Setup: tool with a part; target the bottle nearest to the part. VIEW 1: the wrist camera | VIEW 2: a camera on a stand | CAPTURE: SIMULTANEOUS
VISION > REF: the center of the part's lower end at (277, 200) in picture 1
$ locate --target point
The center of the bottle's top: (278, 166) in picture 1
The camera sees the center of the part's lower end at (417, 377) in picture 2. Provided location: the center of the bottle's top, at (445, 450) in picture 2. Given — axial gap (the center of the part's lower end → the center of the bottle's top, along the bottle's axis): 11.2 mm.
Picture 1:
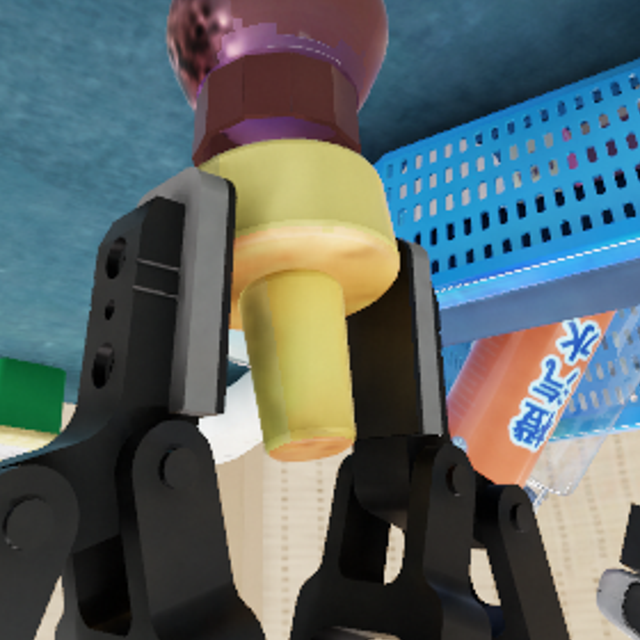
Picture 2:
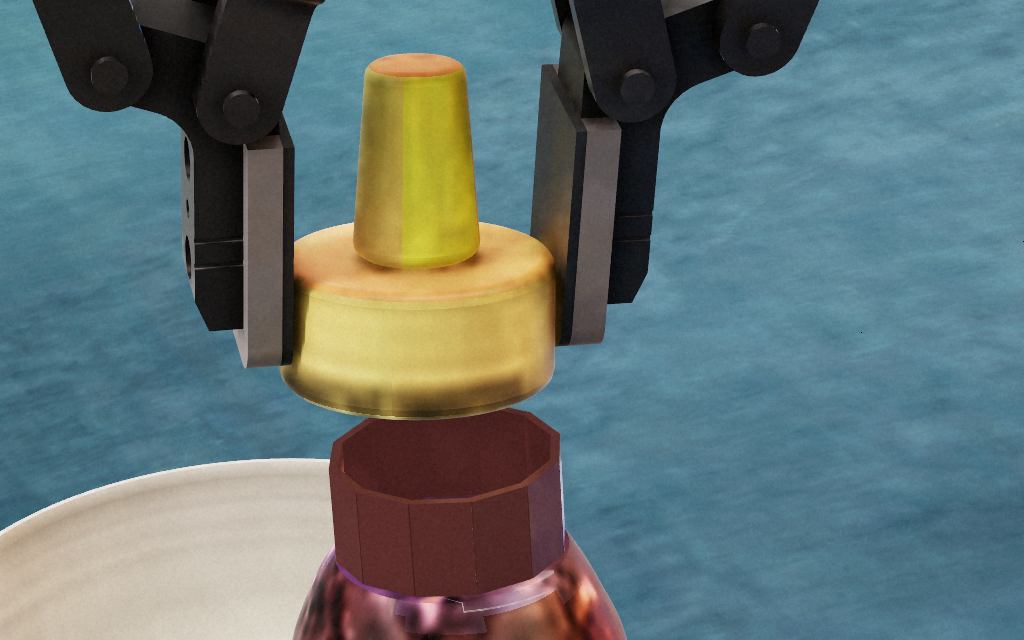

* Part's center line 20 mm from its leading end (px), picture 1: (290, 293)
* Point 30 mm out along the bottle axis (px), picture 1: (278, 298)
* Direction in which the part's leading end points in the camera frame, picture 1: [-0.14, -0.84, 0.53]
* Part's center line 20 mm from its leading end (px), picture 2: (416, 248)
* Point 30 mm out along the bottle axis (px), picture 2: (431, 265)
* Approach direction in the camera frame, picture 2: [0.06, 0.91, 0.40]
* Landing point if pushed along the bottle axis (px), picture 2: (422, 444)
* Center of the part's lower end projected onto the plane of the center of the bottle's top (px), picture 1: (277, 153)
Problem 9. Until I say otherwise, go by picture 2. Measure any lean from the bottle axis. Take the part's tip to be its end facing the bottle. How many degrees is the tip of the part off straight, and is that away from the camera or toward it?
5°, toward the camera
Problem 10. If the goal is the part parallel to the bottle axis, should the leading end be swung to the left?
No
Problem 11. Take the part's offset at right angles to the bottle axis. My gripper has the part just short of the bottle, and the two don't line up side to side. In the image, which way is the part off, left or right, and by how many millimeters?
Left, 3 mm
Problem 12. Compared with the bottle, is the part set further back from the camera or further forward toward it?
Further back
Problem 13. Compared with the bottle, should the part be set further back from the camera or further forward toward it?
Further forward
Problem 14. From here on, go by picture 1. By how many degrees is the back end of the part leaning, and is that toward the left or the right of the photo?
6°, toward the right.
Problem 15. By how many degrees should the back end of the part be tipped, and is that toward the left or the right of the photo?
6°, toward the left.
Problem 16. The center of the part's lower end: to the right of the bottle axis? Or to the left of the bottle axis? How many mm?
0 mm
